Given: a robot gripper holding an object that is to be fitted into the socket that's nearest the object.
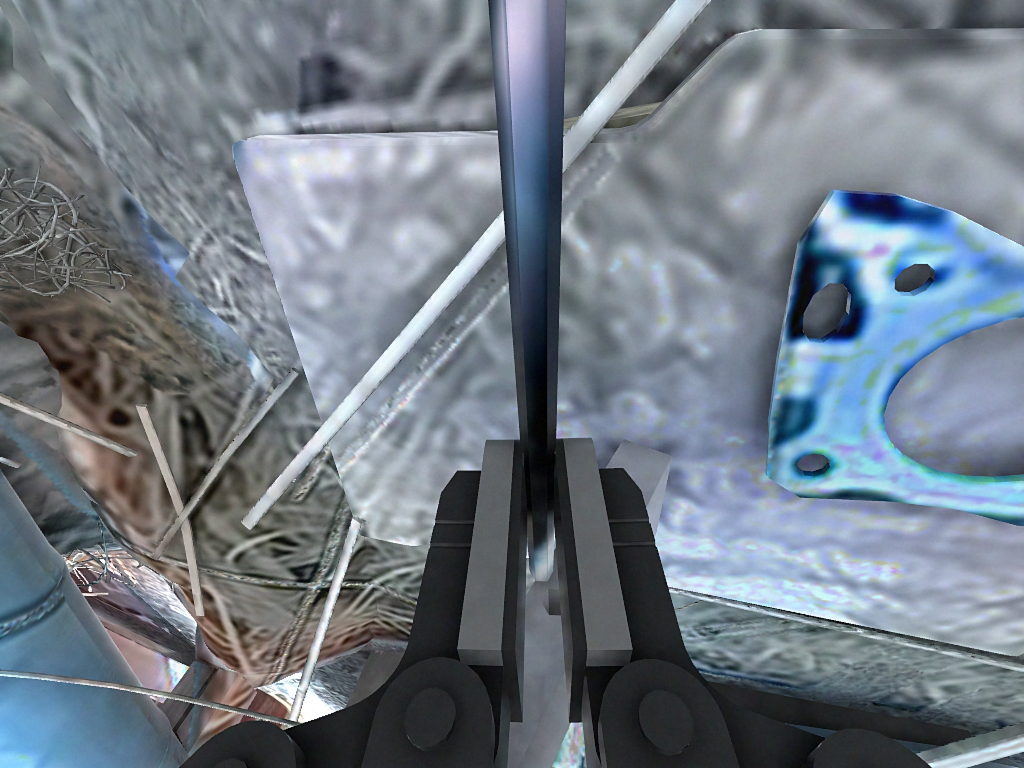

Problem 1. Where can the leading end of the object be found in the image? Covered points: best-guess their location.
(541,570)

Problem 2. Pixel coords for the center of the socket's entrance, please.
(556,602)

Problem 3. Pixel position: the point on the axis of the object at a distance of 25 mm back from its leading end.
(540,525)

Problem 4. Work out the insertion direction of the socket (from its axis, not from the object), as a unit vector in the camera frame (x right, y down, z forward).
[0.06, 0.80, 0.60]

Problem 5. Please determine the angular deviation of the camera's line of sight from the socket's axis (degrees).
28°

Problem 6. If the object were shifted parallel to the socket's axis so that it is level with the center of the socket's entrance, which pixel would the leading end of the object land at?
(541,573)

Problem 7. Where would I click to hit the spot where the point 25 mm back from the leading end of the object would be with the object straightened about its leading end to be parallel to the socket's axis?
(538,507)

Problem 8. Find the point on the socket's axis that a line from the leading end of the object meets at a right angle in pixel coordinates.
(556,599)

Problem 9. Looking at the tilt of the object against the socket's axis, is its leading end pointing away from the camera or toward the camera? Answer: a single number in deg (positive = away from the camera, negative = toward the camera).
+10

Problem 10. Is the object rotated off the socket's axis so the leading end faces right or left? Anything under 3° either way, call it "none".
none

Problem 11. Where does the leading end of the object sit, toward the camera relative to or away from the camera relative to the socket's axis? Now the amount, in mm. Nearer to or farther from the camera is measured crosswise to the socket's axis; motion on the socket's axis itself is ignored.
away, 7.3 mm

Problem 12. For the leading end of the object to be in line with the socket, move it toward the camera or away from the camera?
toward
